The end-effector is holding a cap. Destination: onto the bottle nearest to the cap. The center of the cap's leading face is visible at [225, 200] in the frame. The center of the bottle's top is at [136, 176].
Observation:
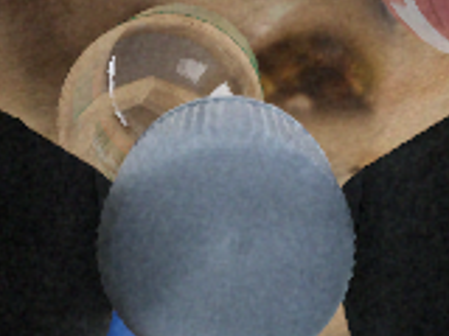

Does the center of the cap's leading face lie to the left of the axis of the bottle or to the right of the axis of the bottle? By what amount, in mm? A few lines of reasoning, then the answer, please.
Leading end at [225, 200], bottle at [136, 176]
Gap along the axis ≈ 10.0 mm
Pushed straight on, it lands at [226, 180]
Its miss has a component of 88.6 px right
Scale that way ≈ 6.21 px/mm
Offset = 88.6 / 6.21 = 14.3 mm
=> Right, 14.3 mm

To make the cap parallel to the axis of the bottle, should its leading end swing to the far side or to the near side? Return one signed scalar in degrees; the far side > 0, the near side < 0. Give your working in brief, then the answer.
If it were straight, the cap would be seen about 19° from end-on
It's seen about 17° from end-on
Its back end leans 19 - 17 = 2° to the near side, so its leading end points to the far side
=> -2

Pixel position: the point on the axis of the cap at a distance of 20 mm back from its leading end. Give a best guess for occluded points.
[225, 249]

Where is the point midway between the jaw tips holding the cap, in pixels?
[226, 171]

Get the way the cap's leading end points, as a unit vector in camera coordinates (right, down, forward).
[0.01, -0.22, 0.97]

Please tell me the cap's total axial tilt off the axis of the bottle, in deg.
1 degree
